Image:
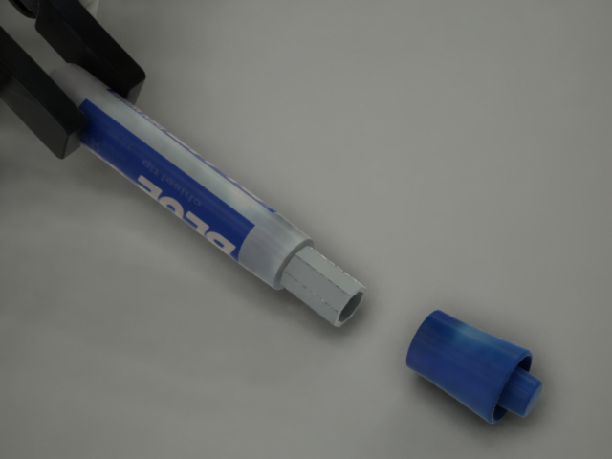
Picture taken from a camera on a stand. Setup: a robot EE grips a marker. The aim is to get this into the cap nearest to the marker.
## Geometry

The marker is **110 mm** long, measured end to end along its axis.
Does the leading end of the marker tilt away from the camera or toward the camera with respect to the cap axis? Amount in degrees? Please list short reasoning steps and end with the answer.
Leading end at (350, 306)
50 mm back along its center line: (207, 199)
If it were straight, that would be at (205, 225)
The difference has a component of 13.5 px toward the camera
At about 2.06 px/mm, that's 13.5 / 2.06 = 6.6 mm
Its tail end leans asin(6.6 / 50) = 8° that way, so its leading end points away from the camera
Final answer: 8° away

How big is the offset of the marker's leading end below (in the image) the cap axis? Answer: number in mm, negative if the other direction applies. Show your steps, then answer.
Leading end at (350, 306), cap at (424, 339)
Gap along the axis ≈ 21.0 mm
Pushed straight in, it lands at (421, 346)
Its miss has a component of 8.4 px down in the image
Scale that way ≈ 4.18 px/mm
Offset = 8.4 / 4.18 = 2.0 mm
Final answer: +2.0

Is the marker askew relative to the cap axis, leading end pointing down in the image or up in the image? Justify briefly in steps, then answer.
Leading end at (350, 306)
50 mm back along its center line: (207, 199)
If it were straight, that would be at (205, 225)
The difference has a component of 23.1 px up in the image
At about 3.66 px/mm, that's 23.1 / 3.66 = 6.3 mm
Its tail end leans asin(6.3 / 50) = 7° that way, so its leading end points down in the image
Final answer: Down
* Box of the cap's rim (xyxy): [407, 312, 440, 365]
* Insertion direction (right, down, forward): [0.78, 0.41, -0.47]
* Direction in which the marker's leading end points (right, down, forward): [0.76, 0.55, -0.35]
